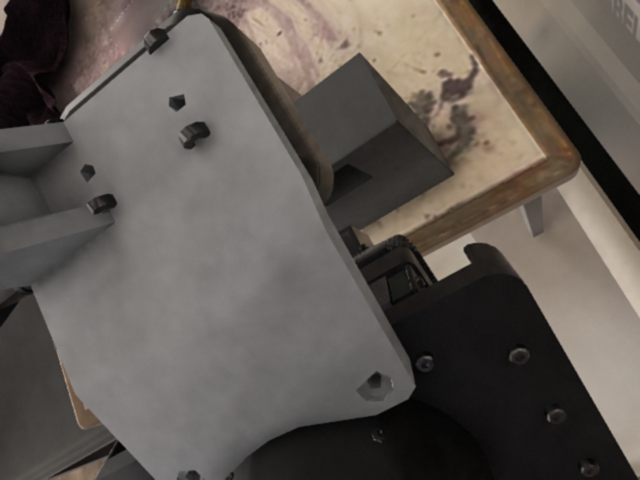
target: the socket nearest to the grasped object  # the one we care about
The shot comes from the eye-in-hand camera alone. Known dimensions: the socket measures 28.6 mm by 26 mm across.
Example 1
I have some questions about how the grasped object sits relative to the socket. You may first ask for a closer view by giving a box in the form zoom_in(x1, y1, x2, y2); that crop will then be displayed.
zoom_in(230, 70, 440, 280)
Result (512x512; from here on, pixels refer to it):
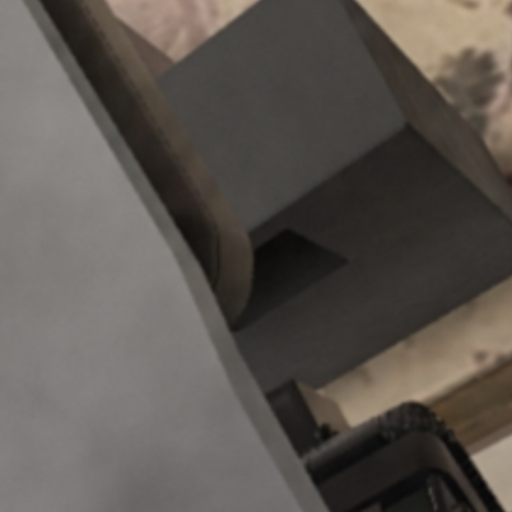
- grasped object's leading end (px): [254, 423]
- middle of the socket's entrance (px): [260, 284]
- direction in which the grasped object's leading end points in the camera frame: [-0.40, -0.87, 0.27]
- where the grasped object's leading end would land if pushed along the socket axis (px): [202, 311]
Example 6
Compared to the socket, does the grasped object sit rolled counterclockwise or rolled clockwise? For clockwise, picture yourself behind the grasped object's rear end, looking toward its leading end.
clockwise
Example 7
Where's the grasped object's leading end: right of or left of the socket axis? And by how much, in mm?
left, 11 mm
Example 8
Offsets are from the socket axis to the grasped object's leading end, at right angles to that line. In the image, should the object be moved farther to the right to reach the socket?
Yes
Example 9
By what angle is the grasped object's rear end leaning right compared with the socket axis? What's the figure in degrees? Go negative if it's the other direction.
0.4
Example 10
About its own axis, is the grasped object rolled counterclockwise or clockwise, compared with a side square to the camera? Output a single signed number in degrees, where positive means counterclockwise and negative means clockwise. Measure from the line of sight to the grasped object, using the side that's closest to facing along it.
13.9
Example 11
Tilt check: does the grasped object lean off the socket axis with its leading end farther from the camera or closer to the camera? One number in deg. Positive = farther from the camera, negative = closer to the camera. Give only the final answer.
-0.1
